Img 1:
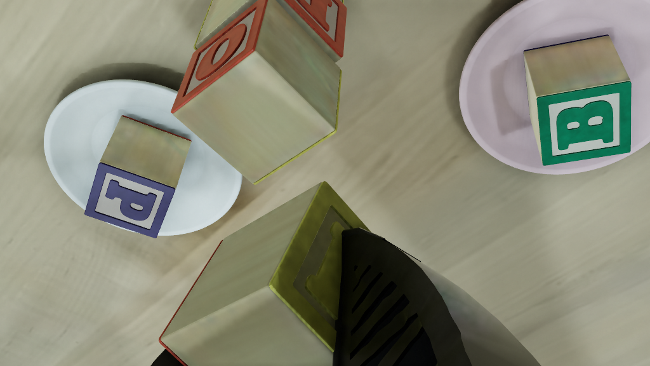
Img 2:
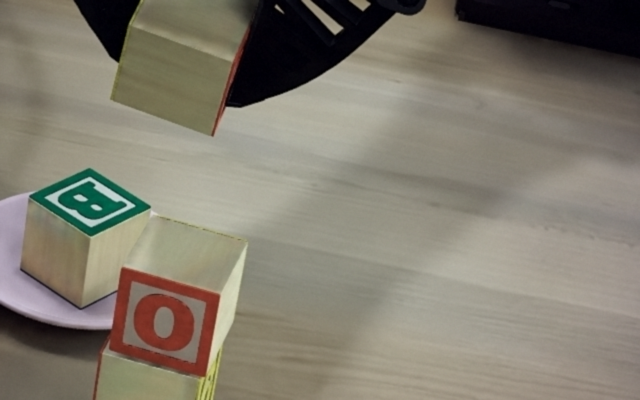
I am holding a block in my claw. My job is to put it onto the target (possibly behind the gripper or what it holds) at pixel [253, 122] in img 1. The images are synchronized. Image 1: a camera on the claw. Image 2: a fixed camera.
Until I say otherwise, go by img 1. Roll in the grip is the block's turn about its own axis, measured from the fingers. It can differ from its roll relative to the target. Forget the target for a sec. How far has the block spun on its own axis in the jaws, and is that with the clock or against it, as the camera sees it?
2 degrees against the clock
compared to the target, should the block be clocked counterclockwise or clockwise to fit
clockwise
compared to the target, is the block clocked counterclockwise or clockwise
counterclockwise
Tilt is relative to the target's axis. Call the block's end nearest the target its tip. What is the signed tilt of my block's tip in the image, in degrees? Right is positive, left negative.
14°
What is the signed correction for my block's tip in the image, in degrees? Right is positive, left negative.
-14°
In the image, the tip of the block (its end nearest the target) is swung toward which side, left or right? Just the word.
right
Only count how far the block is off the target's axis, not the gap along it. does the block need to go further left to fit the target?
yes
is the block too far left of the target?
no
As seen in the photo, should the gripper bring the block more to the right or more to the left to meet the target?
It should bring it more to the left.
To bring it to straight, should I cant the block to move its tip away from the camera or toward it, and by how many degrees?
Tip toward the camera, 2°
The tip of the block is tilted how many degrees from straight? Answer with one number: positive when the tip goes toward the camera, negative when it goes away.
-2°
